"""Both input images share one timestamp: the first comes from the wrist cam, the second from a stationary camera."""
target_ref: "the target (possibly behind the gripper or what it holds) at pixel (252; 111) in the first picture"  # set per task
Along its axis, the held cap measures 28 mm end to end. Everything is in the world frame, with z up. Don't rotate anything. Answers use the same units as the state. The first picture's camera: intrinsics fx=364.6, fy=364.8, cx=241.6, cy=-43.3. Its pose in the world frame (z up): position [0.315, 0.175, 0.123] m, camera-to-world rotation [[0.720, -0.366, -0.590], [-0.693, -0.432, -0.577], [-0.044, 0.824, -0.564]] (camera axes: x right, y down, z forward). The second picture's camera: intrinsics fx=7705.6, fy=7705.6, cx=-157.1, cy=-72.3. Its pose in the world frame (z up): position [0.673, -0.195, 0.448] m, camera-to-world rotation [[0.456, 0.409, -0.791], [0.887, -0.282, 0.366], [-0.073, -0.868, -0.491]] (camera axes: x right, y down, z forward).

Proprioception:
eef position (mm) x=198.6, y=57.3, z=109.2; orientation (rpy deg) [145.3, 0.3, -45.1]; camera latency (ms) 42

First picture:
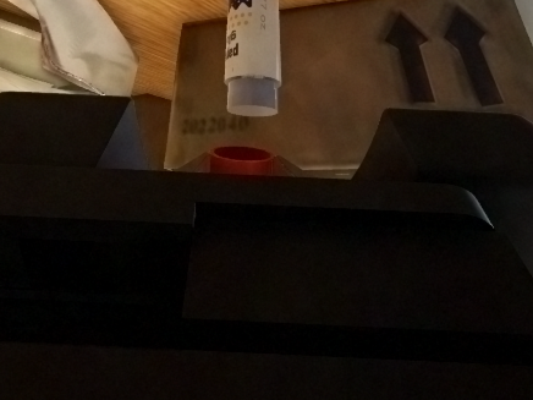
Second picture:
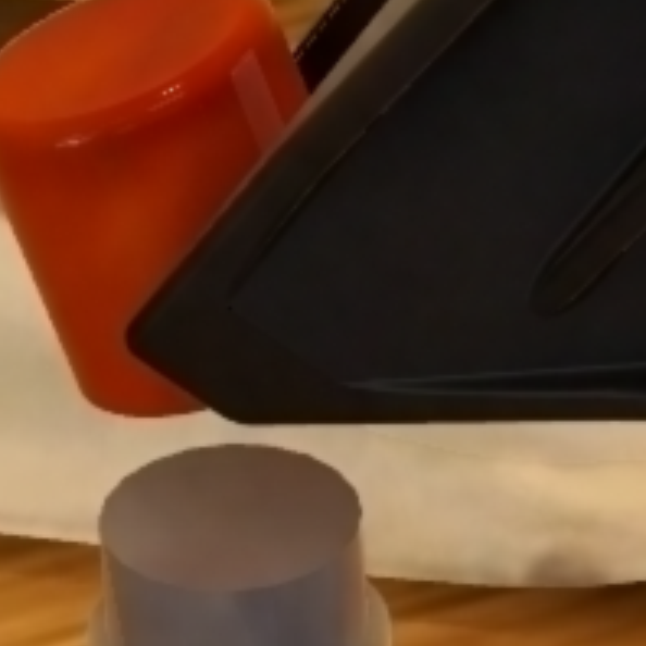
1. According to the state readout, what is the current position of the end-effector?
x=198.6, y=57.3, z=109.2
